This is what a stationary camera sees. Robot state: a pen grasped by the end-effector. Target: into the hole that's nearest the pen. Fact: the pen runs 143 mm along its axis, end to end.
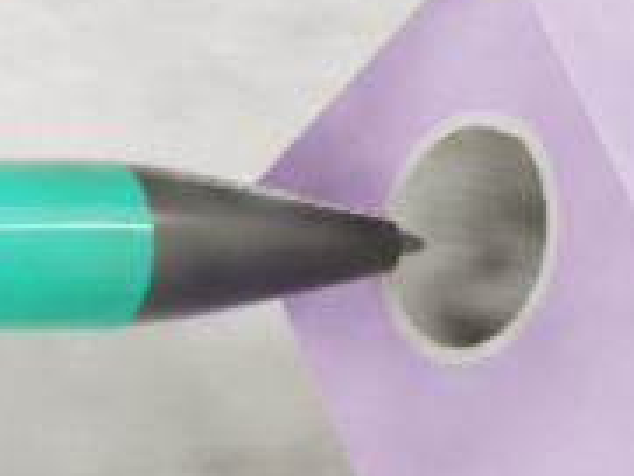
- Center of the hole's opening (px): (468, 234)
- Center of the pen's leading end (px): (421, 244)
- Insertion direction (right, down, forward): [0.70, 0.17, 0.69]
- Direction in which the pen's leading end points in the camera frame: [0.80, 0.04, 0.60]
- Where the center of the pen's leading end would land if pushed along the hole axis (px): (439, 247)
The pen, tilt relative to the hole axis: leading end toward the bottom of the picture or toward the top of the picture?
Up
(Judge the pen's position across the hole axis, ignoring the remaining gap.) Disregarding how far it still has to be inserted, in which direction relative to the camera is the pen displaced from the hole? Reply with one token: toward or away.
away
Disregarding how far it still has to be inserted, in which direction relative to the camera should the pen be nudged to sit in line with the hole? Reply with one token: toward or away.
toward
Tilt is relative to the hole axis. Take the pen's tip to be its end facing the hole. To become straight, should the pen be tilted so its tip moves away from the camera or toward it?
It should be tilted so its tip moves away from the camera.
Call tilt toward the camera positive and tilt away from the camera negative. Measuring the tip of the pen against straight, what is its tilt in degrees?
+7°
